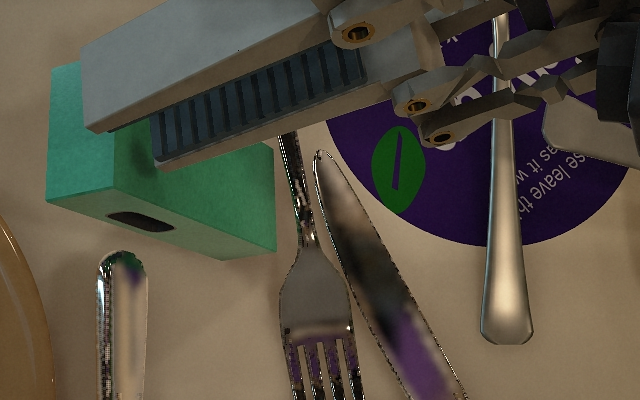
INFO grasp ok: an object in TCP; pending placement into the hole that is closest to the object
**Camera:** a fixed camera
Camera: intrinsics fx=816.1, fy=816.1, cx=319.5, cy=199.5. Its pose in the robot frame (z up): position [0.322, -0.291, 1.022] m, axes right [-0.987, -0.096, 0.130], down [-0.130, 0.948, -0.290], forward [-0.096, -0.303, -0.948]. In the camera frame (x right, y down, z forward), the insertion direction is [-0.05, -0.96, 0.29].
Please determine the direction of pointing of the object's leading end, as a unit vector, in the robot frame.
[0.14, -0.99, 0.02]

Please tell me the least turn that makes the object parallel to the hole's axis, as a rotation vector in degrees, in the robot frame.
[1, 0, 0]

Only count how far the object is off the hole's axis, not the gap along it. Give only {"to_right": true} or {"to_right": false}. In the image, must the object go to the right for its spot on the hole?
{"to_right": true}

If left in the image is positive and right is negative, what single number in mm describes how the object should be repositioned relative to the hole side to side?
-5.1 mm

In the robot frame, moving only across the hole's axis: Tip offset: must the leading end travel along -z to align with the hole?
No

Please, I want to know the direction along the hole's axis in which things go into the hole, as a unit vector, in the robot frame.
[0.15, -0.99, 0.00]

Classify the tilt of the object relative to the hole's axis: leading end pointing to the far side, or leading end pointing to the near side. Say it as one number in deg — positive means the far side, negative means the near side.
-1

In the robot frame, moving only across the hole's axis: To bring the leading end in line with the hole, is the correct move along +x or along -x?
-x

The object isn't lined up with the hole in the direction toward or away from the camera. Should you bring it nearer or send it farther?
Nearer

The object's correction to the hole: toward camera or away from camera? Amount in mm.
Toward camera, 6.4 mm.
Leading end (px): [123, 252]
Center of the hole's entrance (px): [143, 222]
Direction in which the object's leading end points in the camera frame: [-0.04, -0.96, 0.27]
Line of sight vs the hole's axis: 75°
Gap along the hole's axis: 7.0 mm
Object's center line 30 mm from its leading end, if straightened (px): [121, 360]
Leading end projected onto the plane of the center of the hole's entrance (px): [124, 228]
